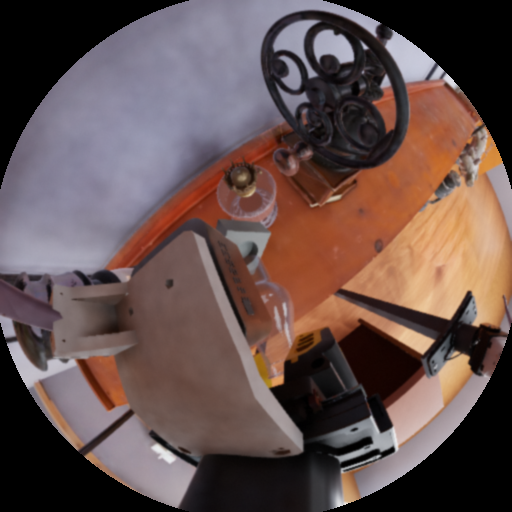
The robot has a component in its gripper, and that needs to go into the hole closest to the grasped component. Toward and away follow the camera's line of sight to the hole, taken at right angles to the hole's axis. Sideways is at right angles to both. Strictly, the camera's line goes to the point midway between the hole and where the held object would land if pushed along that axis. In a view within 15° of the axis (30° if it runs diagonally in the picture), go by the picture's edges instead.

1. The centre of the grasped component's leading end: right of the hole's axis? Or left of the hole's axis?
Left
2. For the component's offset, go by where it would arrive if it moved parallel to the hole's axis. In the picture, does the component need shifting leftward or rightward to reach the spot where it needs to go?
It needs shifting rightward.
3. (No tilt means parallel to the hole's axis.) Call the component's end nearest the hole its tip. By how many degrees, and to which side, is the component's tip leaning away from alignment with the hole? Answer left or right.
15 degrees, right
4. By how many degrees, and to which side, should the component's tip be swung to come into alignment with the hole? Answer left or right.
15 degrees, left
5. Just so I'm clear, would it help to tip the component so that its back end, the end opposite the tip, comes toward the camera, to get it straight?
Yes
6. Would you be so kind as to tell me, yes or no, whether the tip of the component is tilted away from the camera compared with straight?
No
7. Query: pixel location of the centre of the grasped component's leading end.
[248, 263]
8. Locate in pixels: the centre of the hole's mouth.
[244, 255]
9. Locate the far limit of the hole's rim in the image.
[250, 263]
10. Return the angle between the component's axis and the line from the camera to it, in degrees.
56°
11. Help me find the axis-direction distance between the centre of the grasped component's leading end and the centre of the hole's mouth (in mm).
13 mm
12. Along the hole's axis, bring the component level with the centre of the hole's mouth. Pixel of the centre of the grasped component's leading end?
[242, 256]
